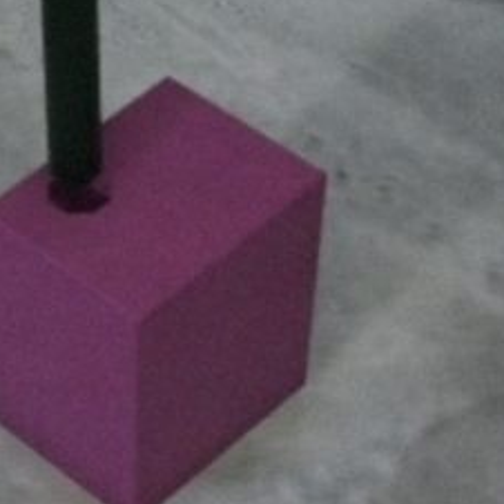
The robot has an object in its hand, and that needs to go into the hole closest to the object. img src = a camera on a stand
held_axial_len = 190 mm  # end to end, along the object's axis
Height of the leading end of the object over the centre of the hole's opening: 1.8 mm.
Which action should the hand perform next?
Tilt the object's rear end 8° closer to the camera, pivoting on its leading end. Move the object 0.6 mm right and 1.7 mm closer to the camera. Then slide it straight in.
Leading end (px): (75, 174)
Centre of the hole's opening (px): (79, 191)
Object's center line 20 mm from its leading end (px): (71, 60)
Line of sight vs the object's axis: 54°
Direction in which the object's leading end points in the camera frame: [0.06, 0.75, 0.66]
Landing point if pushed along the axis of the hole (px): (75, 183)
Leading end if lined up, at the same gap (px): (79, 182)
